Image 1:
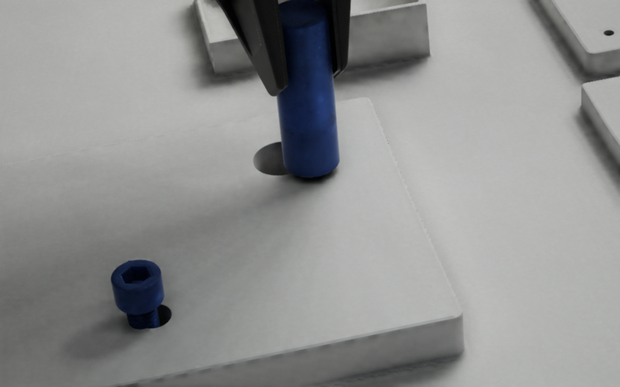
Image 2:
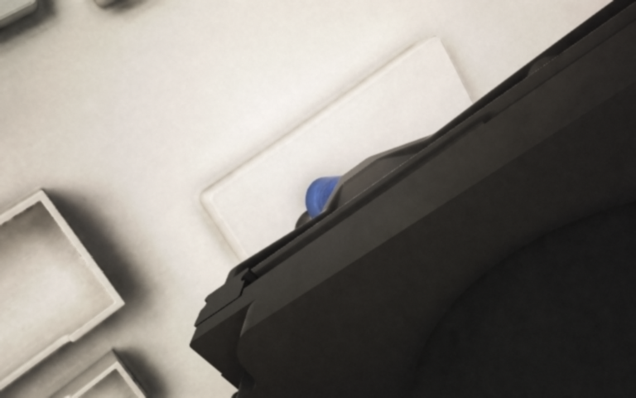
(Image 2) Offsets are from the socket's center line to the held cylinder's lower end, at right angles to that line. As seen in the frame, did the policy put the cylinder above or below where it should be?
Above

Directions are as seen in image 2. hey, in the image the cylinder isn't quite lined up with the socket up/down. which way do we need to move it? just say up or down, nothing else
down

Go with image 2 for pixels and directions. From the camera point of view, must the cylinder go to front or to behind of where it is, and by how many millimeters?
To front, 0.8 mm

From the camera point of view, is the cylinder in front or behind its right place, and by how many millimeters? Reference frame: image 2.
Behind, 0.8 mm
